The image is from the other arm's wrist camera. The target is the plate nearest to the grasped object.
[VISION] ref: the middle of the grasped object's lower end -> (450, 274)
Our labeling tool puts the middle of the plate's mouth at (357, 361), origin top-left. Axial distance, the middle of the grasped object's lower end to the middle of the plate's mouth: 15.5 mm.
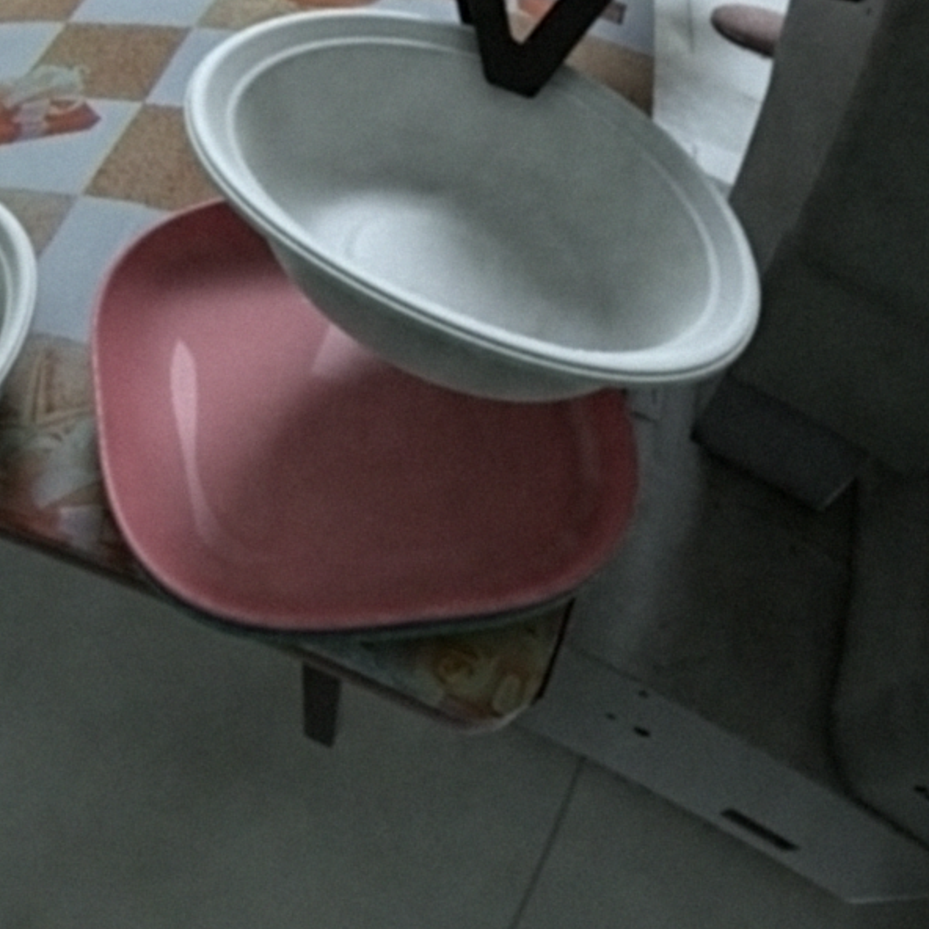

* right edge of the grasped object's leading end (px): (588, 320)
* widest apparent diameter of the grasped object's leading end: 304 px
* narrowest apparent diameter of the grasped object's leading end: 179 px
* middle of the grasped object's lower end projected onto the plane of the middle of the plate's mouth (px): (446, 312)
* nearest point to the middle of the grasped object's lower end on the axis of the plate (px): (357, 325)

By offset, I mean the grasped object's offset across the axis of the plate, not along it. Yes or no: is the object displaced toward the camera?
No

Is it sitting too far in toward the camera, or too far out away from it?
Too far out away from it

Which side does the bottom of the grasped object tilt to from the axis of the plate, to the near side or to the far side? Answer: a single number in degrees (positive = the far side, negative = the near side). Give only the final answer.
-7

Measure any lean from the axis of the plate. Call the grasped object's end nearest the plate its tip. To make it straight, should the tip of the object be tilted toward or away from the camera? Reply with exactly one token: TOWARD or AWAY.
AWAY
